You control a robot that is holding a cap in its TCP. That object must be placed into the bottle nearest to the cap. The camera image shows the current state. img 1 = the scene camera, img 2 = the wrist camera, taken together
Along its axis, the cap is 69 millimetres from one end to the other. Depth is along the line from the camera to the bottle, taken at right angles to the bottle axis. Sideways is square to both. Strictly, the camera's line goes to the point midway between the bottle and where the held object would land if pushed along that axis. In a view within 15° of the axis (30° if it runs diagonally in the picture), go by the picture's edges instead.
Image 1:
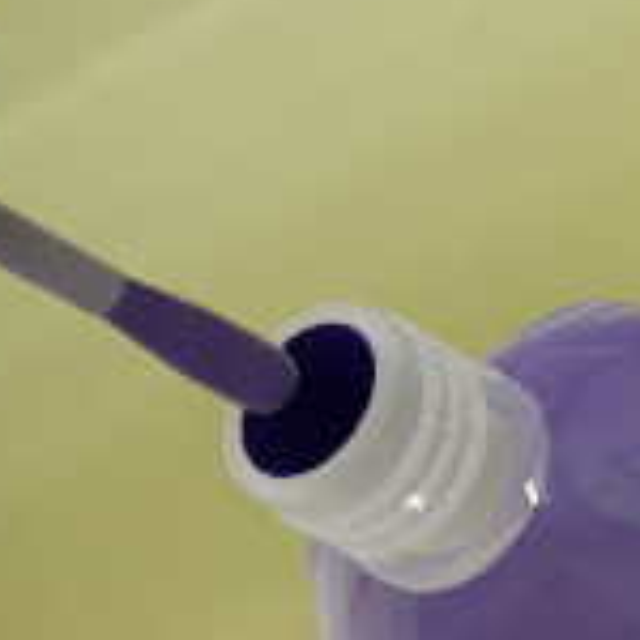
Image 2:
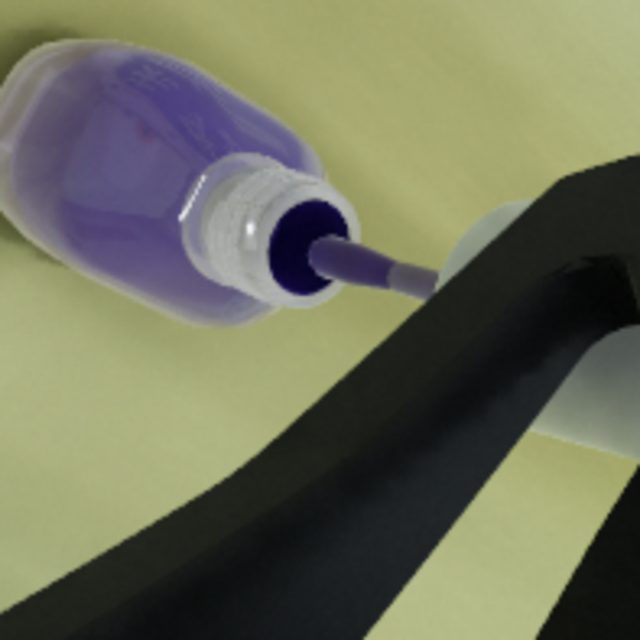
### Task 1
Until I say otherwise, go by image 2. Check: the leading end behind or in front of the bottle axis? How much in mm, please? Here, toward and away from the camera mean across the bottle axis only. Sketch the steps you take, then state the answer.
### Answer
Image 2: leading end at (321, 254), bottle at (310, 248)
Image 1: leading end at (278, 387), bottle at (306, 398)
Let g be the gap along the axis, d the offset away from image 2's camera, and s the offset downward in image 2
s ≈ 0.1 mm
In image 2 it looks 1.1 mm out along the axis: 0.59 g + 0.81 d = 1.1
In image 1 it looks 1.6 mm out along the axis: 0.74 g - 0.33 d - 0.59 s = 1.6
Solving: g = 2.1 mm, d = -0.2 mm
Final answer: in front, 0.2 mm

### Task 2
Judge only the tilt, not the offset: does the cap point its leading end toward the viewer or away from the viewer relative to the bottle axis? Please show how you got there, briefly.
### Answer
Leading end at (321, 254)
30 mm back along its center line: (537, 315)
If it were straight, that would be at (541, 342)
The difference has a component of 12.6 px toward the viewer
At about 9.16 px/mm, that's 12.6 / 9.16 = 1.4 mm
Its rear end leans asin(1.4 / 30) = 3° that way, so its leading end points away from the viewer
Final answer: away

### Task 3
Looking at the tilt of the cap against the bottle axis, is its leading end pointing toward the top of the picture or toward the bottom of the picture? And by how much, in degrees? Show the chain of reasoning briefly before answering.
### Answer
Leading end at (321, 254)
30 mm back along its center line: (537, 315)
If it were straight, that would be at (541, 342)
The difference has a component of 23.6 px toward the top of the picture
At about 13.08 px/mm, that's 23.6 / 13.08 = 1.8 mm
Its rear end leans asin(1.8 / 30) = 3° that way, so its leading end points toward the bottom of the picture
Final answer: down, 3 degrees
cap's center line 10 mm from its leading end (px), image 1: (141, 312)
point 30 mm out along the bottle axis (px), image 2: (525, 333)
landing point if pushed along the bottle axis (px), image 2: (308, 248)
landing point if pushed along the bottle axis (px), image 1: (304, 401)
